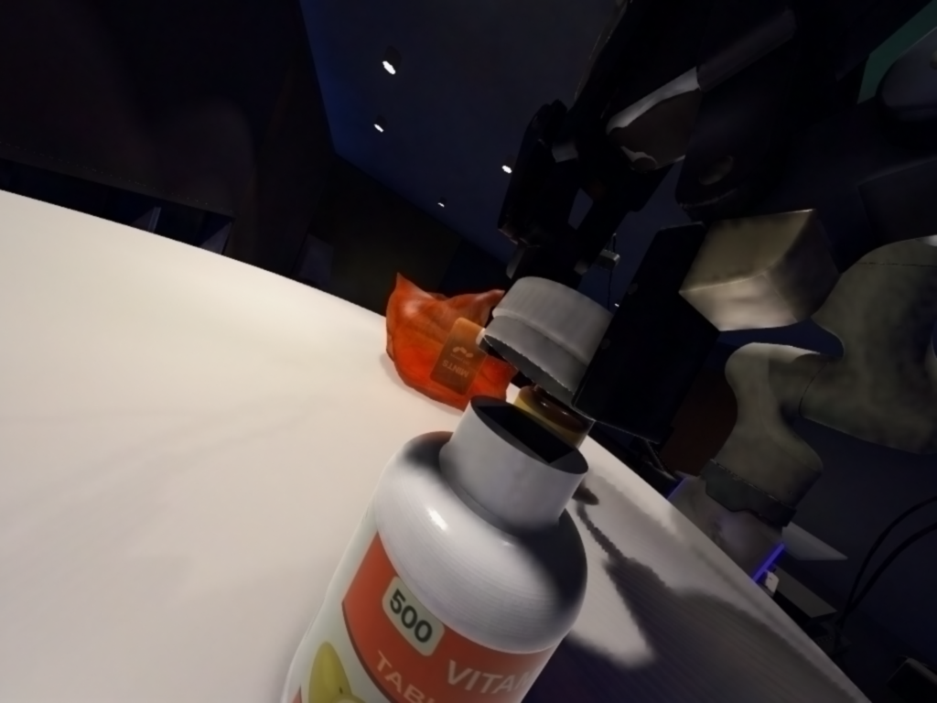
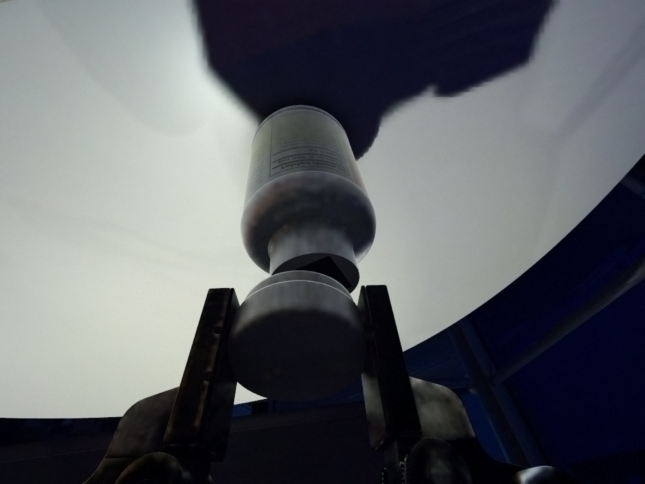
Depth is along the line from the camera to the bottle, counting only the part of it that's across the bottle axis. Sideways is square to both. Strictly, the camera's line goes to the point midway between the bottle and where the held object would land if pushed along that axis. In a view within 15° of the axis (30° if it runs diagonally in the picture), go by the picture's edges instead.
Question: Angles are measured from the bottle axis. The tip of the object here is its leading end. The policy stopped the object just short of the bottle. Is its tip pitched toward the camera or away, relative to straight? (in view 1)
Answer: Its tip is pitched toward the camera.
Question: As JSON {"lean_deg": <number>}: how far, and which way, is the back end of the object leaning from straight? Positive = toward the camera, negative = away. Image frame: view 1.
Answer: {"lean_deg": -13}
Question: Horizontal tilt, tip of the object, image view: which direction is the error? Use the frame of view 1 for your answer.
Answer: Left
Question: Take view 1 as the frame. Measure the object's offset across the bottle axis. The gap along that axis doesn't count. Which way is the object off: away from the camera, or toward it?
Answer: away
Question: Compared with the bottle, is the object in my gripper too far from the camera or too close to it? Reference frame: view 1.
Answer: It's too far from the camera.
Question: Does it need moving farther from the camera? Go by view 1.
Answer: No.
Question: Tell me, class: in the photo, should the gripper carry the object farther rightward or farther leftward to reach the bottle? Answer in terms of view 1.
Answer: It should carry it farther rightward.
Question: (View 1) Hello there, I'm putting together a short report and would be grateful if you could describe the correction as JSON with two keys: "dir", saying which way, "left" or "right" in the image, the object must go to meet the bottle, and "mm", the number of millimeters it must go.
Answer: {"dir": "right", "mm": 4.4}
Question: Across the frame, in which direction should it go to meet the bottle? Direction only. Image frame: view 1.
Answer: right
